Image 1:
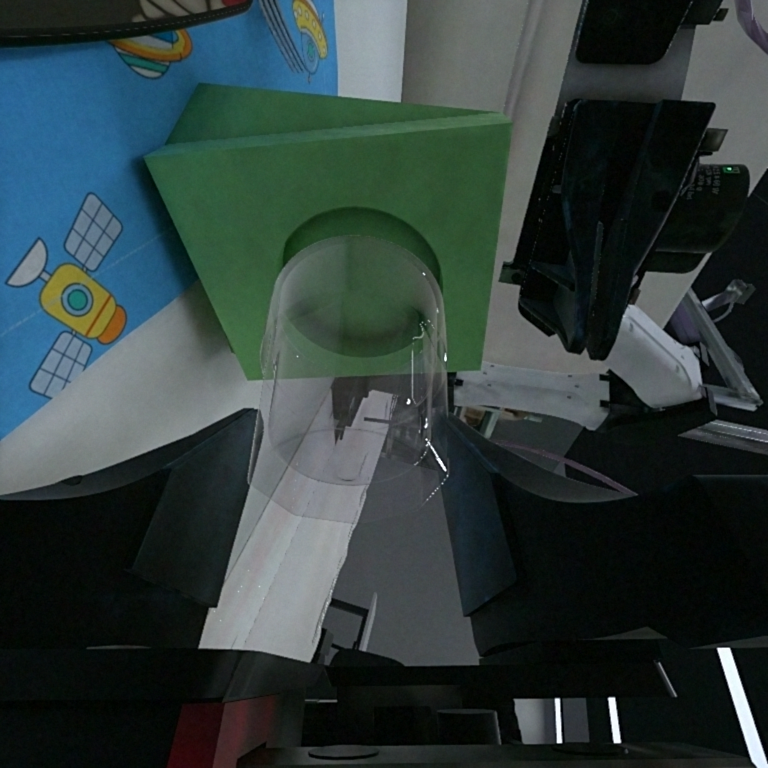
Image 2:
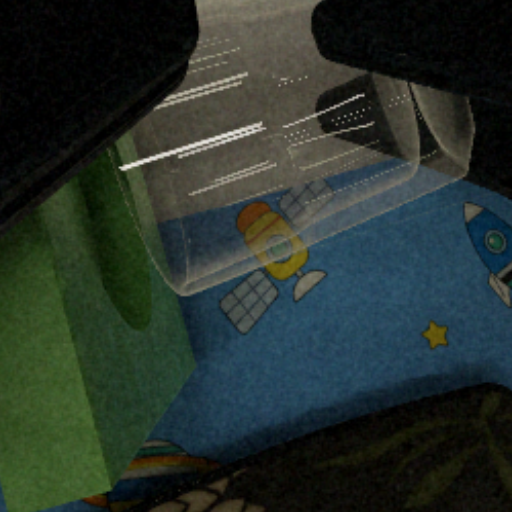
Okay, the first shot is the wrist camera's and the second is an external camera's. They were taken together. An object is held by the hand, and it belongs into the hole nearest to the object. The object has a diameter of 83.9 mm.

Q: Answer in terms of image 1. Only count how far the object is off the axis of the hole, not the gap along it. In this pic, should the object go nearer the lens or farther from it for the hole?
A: Nearer
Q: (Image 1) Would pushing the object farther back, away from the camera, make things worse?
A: Yes
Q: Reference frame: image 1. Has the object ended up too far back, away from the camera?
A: Yes
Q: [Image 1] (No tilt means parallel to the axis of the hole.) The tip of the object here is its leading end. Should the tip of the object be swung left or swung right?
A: It should be swung right.
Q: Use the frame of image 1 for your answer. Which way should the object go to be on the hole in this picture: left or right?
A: left
